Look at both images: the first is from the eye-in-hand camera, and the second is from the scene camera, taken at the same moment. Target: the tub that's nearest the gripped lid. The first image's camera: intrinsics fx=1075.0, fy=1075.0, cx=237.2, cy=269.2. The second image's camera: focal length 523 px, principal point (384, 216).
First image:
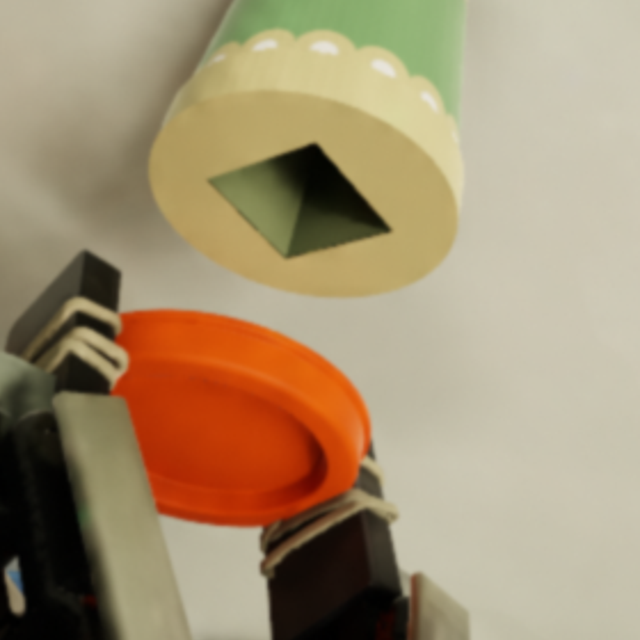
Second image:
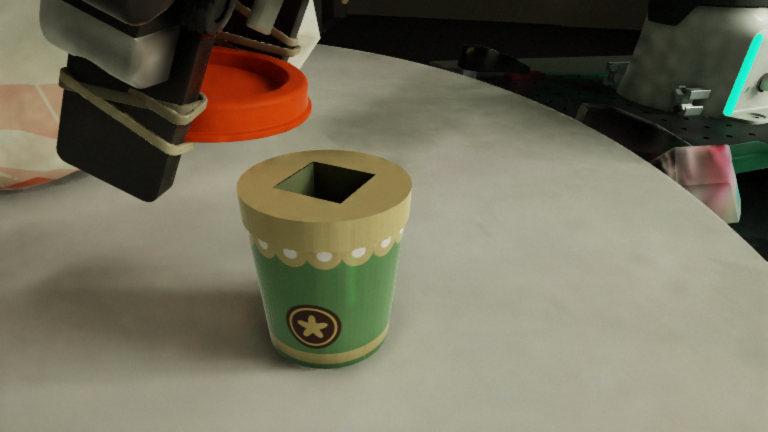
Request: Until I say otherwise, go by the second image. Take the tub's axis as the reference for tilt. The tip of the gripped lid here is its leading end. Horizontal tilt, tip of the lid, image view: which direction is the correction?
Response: Right
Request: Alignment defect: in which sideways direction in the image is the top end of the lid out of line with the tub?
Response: Right
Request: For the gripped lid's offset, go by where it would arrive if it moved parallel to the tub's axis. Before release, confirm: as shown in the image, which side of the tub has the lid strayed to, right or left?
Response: Left
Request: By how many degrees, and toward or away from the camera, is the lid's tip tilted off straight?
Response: 3 degrees, away from the camera.
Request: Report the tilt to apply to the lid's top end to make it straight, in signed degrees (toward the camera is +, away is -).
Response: -3°
